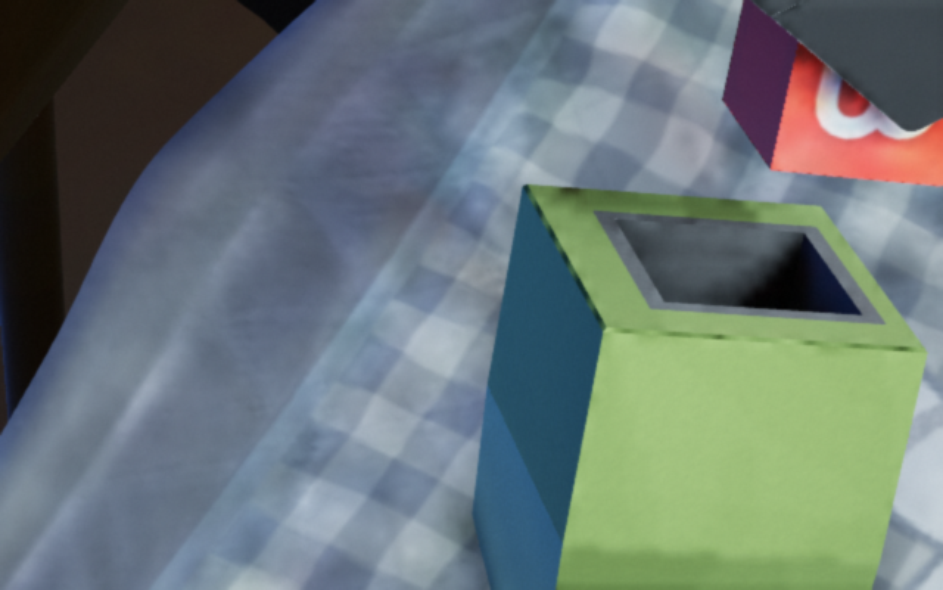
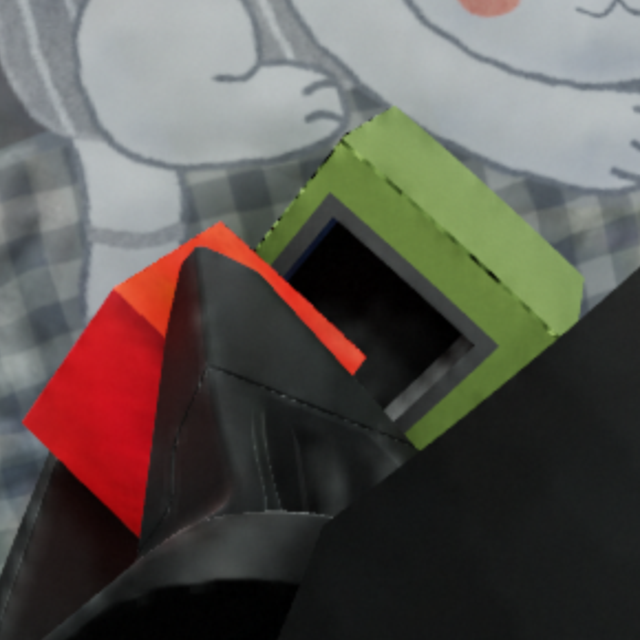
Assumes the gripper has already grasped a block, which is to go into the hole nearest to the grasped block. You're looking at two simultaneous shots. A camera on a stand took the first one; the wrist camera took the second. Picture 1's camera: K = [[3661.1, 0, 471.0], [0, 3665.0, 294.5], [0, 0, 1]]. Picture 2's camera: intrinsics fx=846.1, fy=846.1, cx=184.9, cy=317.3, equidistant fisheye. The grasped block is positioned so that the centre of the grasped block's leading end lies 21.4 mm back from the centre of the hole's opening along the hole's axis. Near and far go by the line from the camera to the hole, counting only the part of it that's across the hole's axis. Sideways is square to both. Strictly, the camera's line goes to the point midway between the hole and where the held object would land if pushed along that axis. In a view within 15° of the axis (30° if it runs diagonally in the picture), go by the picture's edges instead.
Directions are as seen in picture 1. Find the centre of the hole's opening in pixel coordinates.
(736, 266)
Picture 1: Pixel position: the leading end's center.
(834, 143)
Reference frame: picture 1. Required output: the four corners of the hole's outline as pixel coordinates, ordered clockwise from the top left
(614, 218), (804, 232), (862, 315), (664, 302)
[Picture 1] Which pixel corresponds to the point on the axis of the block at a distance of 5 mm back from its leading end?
(841, 113)
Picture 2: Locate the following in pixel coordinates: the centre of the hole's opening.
(347, 341)
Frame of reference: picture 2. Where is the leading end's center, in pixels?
(239, 349)
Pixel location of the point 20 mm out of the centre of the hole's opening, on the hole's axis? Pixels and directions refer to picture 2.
(309, 392)
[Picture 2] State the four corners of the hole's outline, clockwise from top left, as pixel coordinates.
(333, 216), (474, 345), (358, 453), (232, 338)
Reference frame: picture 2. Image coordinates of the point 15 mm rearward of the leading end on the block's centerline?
(195, 390)
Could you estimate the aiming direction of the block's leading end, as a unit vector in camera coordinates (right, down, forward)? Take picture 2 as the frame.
[0.47, -0.37, 0.80]
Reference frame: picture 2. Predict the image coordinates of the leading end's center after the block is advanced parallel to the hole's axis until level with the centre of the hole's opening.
(288, 300)
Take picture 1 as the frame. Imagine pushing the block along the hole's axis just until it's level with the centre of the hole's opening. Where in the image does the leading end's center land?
(808, 266)
